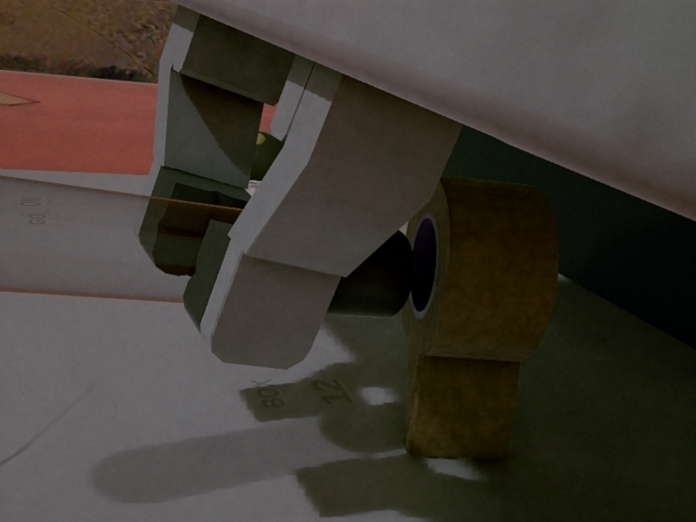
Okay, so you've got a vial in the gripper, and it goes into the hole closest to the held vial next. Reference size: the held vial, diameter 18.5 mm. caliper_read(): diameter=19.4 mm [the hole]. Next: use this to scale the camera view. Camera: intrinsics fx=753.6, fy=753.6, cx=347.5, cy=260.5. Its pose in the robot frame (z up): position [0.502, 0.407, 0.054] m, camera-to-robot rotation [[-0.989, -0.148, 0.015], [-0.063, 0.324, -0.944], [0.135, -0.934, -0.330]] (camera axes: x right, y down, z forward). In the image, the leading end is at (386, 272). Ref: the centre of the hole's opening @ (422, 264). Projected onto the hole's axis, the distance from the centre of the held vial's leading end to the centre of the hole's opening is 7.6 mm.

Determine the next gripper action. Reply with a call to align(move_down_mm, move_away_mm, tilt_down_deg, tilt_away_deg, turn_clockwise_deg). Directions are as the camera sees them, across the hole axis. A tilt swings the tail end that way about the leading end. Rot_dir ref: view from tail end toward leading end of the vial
align(-2.2, 0.4, 1, 23, 0)
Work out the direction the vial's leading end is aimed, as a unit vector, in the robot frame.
[-0.83, -0.53, -0.15]
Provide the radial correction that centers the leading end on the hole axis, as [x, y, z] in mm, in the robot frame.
[0.2, -1.1, 2.0]
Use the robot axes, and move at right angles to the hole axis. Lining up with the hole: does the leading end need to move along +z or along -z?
+z
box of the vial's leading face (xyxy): [361, 227, 414, 318]
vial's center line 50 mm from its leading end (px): (146, 248)
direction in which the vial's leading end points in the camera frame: [0.84, 0.09, 0.54]
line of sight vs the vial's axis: 54.4 degrees
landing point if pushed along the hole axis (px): (422, 275)
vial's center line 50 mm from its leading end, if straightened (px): (134, 251)
